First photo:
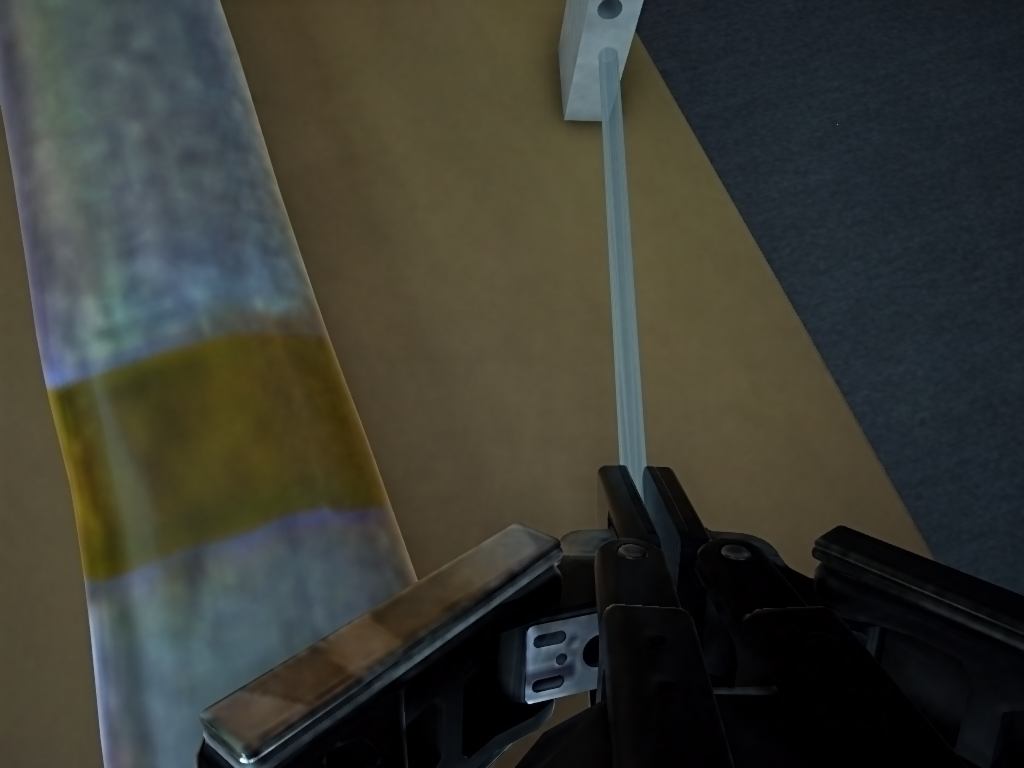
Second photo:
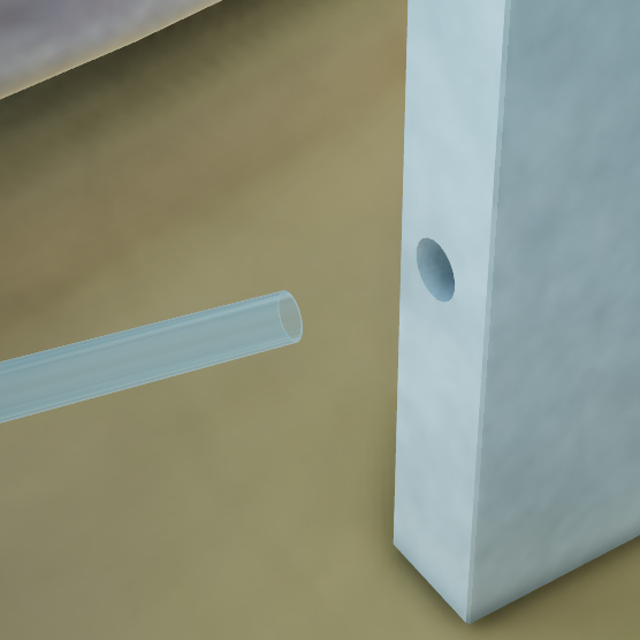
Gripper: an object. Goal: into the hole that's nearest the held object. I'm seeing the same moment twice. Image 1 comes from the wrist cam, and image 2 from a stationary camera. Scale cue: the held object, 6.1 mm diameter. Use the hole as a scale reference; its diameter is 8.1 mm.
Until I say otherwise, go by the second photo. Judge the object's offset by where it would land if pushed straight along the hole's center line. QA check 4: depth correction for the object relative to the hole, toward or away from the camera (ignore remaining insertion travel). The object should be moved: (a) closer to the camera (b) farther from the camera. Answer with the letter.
a

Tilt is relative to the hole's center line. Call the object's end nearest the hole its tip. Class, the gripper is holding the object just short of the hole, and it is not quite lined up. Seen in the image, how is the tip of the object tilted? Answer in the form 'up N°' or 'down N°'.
down 5°

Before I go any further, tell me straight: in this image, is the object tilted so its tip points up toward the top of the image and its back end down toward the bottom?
No

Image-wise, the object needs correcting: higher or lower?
Lower

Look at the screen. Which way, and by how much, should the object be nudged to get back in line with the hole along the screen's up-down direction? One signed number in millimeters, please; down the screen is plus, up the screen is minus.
+1 mm

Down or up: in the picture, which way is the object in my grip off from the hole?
up
